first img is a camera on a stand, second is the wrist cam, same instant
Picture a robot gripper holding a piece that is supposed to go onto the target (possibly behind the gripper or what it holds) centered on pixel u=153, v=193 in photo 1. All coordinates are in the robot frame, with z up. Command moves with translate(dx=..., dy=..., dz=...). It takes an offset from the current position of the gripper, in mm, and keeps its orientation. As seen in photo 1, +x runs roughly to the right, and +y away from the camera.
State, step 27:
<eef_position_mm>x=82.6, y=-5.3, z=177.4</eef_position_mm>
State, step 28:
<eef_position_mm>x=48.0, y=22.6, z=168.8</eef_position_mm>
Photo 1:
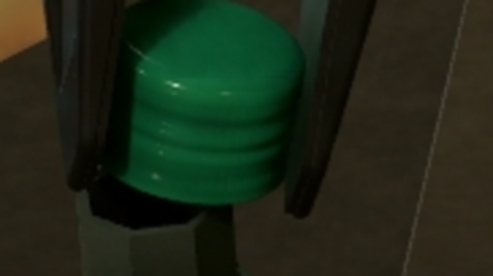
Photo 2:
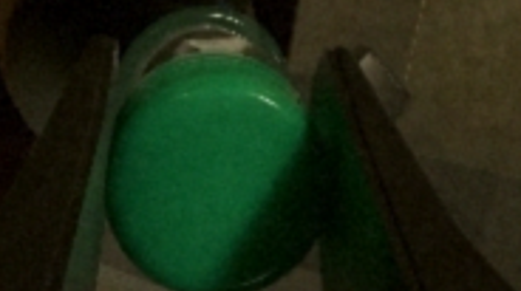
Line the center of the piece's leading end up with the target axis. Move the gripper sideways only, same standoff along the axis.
translate(dx=-4.7, dy=-2.2, dz=0.0)
